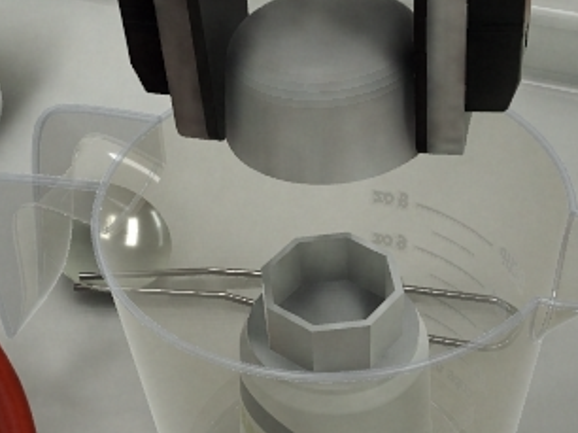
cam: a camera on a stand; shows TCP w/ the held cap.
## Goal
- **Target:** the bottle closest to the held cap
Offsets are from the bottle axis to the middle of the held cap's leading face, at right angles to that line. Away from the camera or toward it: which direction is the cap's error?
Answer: Toward the camera.
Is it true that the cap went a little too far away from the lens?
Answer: No
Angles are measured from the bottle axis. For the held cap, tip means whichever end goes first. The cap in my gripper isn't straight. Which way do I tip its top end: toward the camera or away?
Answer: Toward the camera.
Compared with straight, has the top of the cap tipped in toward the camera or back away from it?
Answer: It has tipped 2 degrees back away from the camera.
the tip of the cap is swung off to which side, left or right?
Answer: right
